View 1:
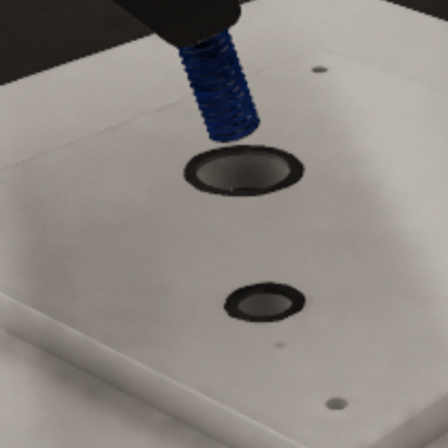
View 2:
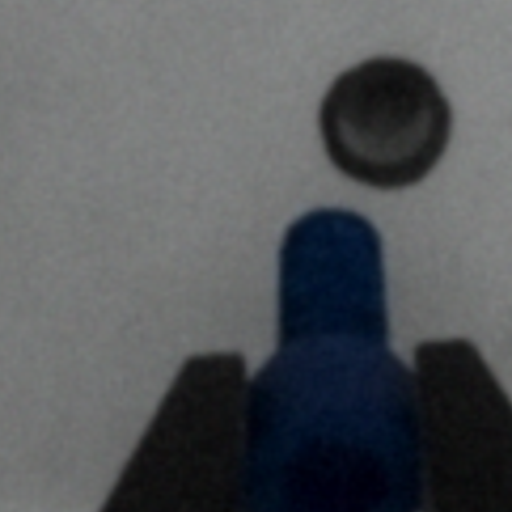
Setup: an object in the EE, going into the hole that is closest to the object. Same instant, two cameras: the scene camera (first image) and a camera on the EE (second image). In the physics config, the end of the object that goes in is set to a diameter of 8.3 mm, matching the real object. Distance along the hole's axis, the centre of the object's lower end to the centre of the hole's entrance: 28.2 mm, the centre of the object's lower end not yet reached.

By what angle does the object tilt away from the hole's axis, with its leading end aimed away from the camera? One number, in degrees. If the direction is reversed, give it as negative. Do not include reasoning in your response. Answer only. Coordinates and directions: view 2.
-12.6

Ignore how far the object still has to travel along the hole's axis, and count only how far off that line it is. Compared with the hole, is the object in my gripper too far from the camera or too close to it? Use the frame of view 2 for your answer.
It's too far from the camera.

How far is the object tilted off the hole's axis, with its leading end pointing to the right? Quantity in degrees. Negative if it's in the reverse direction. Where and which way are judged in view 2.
+1.5
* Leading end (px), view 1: (235, 130)
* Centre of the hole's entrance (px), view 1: (264, 302)
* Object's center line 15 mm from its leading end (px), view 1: (205, 43)
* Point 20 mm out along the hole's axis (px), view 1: (256, 192)
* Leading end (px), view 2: (330, 247)
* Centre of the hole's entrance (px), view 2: (385, 123)
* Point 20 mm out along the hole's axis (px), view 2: (396, 190)
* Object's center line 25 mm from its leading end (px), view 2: (336, 447)
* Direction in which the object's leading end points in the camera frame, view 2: [-0.08, -0.37, 0.93]
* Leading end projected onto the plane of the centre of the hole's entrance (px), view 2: (324, 144)
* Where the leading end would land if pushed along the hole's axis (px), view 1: (248, 286)

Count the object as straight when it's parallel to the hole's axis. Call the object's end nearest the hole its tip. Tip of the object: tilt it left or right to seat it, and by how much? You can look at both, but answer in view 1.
Left by 12.6°

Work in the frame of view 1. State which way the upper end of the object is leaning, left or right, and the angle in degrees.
Left, 12.6 degrees

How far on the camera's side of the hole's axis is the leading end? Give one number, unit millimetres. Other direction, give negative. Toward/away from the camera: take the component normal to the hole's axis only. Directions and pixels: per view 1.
-5.6

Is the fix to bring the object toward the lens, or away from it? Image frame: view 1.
Toward the lens, 5.6 mm.

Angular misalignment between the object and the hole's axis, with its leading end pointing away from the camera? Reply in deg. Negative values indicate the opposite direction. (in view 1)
+1.0

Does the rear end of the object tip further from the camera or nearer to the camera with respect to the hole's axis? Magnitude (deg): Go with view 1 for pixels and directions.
Nearer, 1.0°
